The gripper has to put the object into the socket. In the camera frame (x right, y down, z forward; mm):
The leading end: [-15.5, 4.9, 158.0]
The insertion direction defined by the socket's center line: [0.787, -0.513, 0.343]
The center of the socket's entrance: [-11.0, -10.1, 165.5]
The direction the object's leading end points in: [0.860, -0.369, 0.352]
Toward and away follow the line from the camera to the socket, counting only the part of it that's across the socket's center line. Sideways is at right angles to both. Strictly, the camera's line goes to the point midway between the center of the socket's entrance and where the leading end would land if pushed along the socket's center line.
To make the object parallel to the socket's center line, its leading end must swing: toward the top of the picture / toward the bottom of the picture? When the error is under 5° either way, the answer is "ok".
up

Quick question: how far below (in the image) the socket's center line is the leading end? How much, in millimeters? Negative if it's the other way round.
+10

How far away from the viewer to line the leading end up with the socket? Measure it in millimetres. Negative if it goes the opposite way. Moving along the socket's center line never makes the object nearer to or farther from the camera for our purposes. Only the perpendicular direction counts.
+4
